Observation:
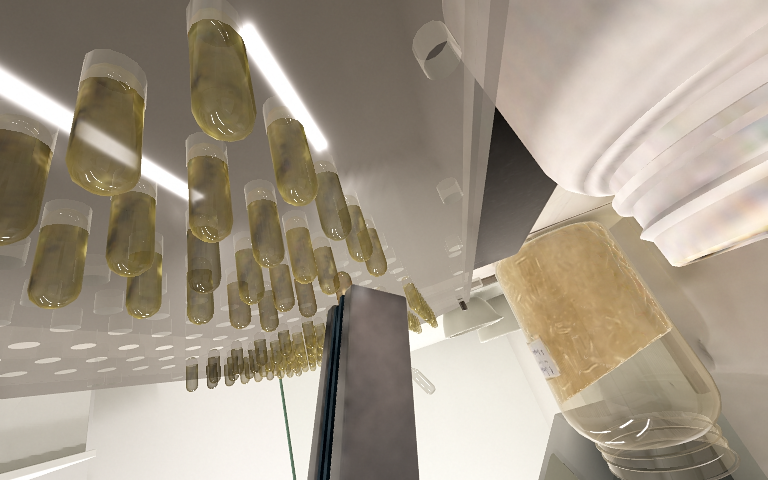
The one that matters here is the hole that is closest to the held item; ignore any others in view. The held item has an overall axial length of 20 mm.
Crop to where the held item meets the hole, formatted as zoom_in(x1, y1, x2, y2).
zoom_in(270, 240, 370, 340)
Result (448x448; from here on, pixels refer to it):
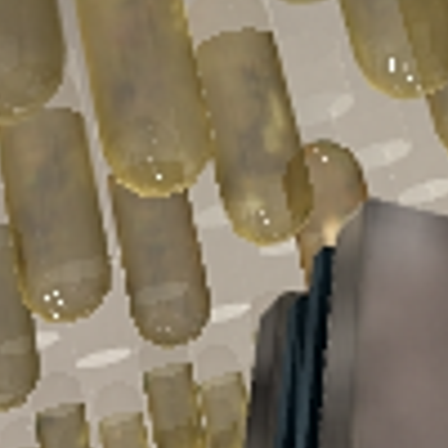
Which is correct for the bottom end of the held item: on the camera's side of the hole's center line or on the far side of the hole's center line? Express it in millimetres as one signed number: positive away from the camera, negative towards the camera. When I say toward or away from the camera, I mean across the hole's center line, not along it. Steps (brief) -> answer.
Leading end at [315, 144], hole at [315, 109]
Gap along the axis ≈ 4.4 mm
Pushed straight in, it lands at [302, 93]
Its miss has a component of 18.6 px towards the camera
Scale that way ≈ 4.77 px/mm
Offset = 18.6 / 4.77 = 3.9 mm
=> -3.9
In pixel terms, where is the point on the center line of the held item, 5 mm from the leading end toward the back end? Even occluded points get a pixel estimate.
[329, 203]
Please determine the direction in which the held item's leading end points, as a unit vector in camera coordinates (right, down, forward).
[-0.29, -0.83, 0.48]
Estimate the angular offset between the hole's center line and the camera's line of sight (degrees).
68°
